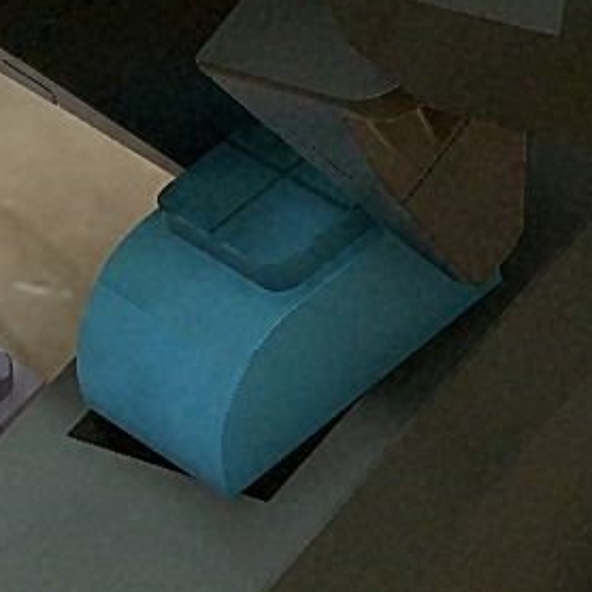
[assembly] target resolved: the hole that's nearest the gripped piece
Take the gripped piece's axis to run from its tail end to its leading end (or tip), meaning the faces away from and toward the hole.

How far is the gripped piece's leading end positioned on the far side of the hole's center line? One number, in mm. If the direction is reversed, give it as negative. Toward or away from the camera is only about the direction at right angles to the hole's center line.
-3
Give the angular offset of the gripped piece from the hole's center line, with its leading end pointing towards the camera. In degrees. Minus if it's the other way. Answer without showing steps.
-1
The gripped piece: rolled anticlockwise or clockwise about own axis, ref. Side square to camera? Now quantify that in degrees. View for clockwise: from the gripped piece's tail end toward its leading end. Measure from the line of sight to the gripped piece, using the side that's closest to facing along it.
Anticlockwise, 25 degrees
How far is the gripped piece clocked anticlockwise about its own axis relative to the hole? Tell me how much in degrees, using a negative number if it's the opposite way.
-13
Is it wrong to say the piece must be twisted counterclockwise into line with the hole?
No
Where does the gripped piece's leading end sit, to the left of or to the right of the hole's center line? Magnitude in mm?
Right, 1 mm
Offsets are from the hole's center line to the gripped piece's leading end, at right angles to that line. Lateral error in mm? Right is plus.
1 mm
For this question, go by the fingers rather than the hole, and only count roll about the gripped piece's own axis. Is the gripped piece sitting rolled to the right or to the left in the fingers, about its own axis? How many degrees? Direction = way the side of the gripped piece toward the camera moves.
Left, 12 degrees
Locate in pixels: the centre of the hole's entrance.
x=283, y=337
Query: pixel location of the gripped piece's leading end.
x=293, y=343
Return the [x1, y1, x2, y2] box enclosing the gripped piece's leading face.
[85, 193, 503, 502]
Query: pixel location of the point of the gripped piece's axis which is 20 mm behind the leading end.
x=247, y=231
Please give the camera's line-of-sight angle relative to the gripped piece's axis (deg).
50 degrees
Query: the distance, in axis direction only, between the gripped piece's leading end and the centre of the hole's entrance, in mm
1 mm
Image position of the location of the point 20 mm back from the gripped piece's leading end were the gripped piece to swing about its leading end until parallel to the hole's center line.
x=245, y=229
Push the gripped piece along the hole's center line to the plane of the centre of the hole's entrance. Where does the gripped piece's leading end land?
x=295, y=348
